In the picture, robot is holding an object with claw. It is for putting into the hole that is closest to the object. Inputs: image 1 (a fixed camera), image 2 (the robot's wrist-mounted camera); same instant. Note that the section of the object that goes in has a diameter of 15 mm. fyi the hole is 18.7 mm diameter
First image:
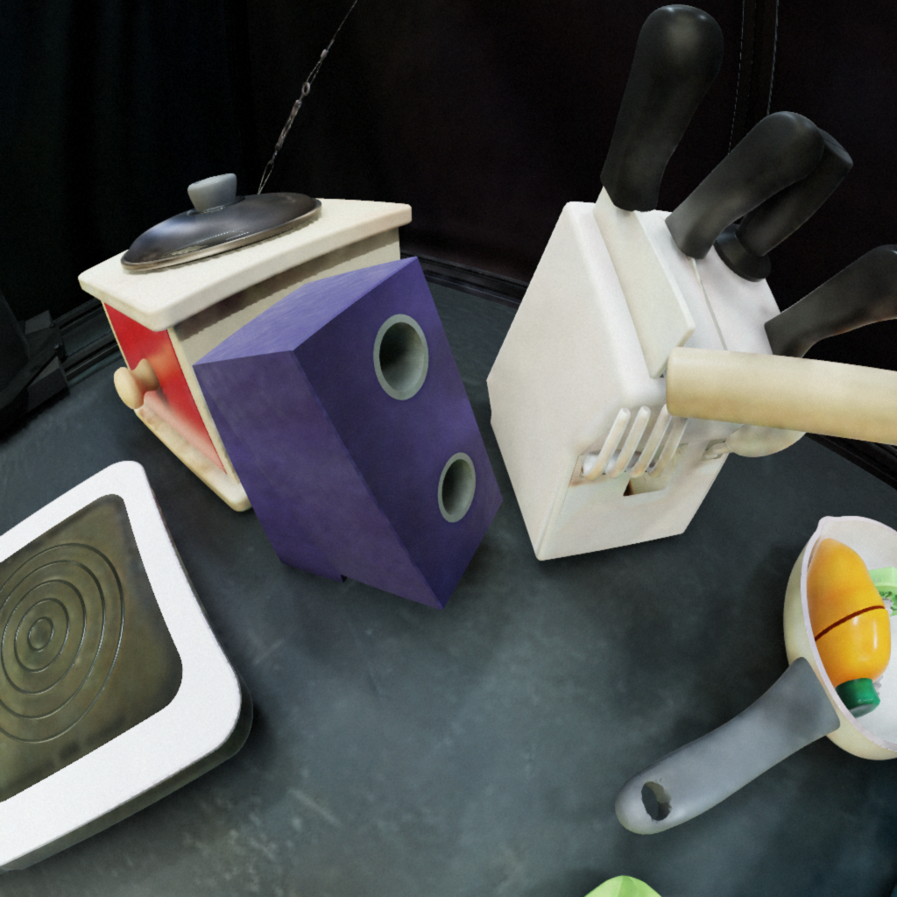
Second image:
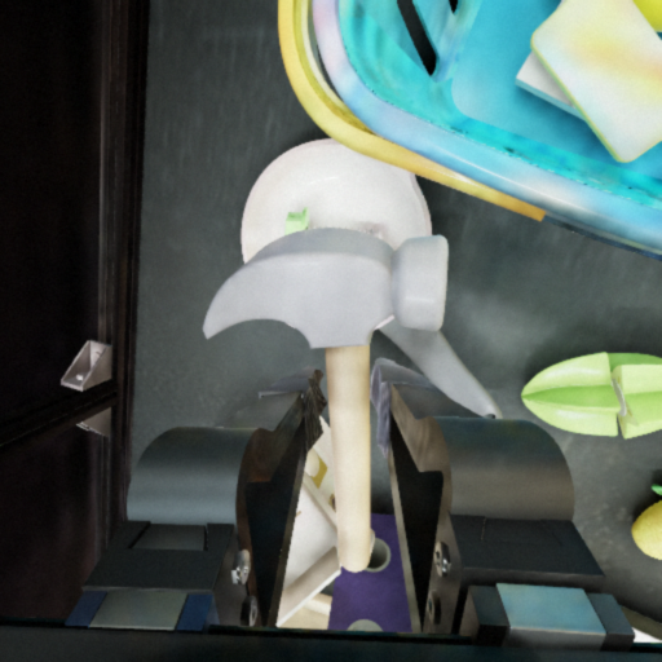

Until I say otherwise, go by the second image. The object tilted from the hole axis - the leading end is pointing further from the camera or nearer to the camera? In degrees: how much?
0°

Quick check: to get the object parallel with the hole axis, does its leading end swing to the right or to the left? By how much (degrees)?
2° right

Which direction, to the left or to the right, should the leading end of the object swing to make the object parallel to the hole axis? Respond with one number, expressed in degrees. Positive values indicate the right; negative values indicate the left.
+2

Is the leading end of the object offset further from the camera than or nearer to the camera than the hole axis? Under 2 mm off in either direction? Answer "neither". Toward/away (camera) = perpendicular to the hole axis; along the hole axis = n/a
further

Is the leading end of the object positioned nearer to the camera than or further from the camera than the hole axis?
further
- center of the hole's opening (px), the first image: (403, 356)
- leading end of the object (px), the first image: (669, 381)
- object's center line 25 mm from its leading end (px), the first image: (782, 391)
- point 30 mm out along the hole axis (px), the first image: (505, 352)
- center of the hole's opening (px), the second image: (364, 643)
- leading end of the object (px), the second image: (354, 557)
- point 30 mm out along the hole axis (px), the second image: (361, 615)
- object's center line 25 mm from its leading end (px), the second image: (352, 524)
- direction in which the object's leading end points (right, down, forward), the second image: [0.06, 0.86, 0.50]
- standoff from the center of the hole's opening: 6.62 cm
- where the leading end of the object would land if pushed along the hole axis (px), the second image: (362, 626)
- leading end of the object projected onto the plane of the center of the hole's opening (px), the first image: (416, 377)
